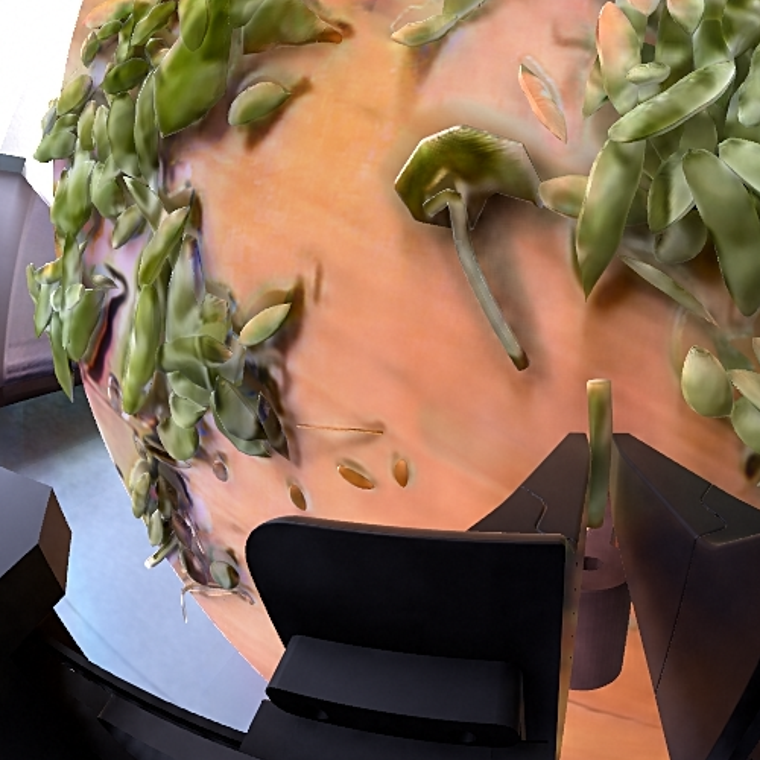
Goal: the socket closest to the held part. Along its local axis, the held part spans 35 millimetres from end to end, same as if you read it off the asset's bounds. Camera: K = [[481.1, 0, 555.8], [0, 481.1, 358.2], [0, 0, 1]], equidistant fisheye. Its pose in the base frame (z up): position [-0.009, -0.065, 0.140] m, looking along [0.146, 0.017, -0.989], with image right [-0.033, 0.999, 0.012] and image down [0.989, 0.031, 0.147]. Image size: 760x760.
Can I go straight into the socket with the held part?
No. Move the held part 4.5 mm toward the viewer. Then push it straight in.

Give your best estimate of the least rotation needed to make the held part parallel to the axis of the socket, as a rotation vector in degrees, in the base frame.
[0, -1, -1]

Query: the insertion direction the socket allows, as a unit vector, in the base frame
[1.00, 0.00, 0.00]

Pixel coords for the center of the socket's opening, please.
[588, 563]

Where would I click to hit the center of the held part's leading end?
[593, 524]

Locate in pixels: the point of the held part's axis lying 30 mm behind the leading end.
[599, 401]

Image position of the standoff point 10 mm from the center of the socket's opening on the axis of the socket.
[591, 527]

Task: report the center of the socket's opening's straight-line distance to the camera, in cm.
11.6 cm

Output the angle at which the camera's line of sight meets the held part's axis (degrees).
61°

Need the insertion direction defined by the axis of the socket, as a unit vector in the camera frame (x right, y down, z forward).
[-0.03, 0.99, 0.15]

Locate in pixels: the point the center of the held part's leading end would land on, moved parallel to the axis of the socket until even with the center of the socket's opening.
[590, 553]

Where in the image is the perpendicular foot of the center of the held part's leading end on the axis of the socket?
[590, 533]
